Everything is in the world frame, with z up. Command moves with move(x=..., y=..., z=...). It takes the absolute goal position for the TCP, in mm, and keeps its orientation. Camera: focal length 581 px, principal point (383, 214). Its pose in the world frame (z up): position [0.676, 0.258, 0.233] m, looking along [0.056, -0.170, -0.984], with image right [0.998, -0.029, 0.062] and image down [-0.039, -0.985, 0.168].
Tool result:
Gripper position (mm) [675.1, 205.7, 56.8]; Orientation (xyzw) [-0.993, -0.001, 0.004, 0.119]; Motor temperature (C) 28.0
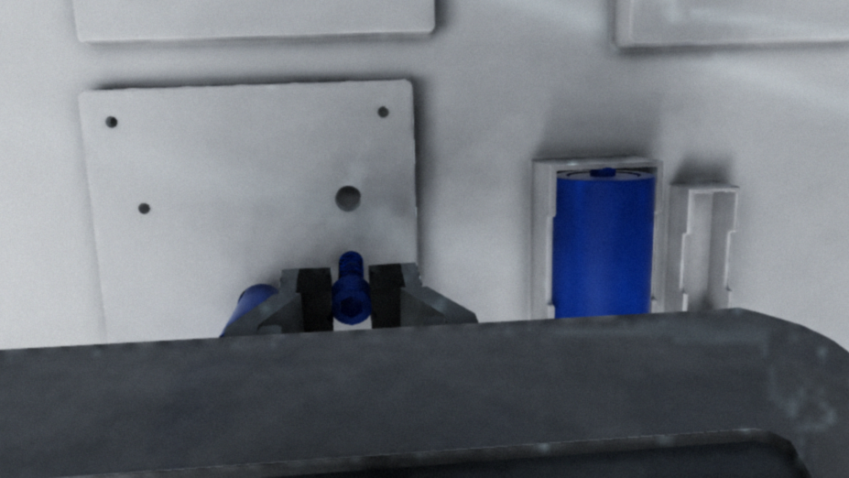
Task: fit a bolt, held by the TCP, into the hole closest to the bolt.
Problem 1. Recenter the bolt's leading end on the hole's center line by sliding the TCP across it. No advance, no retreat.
move(x=675.0, y=225.5, z=56.8)
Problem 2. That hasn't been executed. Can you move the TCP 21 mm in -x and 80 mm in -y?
move(x=654.1, y=125.7, z=56.8)
